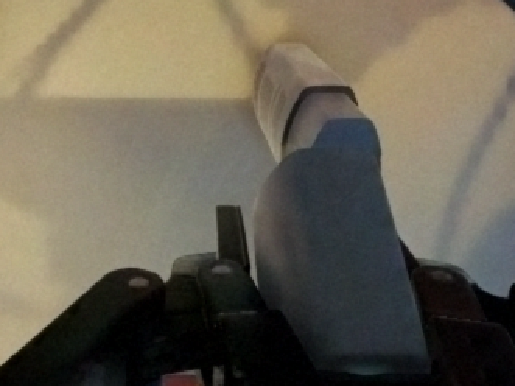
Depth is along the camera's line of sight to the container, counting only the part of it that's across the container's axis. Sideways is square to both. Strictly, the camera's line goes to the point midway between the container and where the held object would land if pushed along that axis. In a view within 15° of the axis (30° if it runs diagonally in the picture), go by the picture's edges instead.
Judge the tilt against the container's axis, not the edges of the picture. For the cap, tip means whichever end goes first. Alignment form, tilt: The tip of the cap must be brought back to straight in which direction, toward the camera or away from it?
The tip must be brought back 24° away from the camera.
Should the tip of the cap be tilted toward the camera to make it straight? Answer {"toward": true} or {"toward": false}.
{"toward": false}
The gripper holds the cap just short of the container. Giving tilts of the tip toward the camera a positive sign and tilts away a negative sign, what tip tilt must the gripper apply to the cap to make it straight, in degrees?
-24°
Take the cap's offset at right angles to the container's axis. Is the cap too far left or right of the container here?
left
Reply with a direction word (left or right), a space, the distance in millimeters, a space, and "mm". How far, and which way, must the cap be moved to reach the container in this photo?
right 10 mm
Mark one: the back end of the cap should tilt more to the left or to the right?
right
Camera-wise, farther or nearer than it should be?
Nearer
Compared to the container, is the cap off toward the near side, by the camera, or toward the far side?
Toward the near side, 21 mm.
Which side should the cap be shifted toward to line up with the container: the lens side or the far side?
the far side
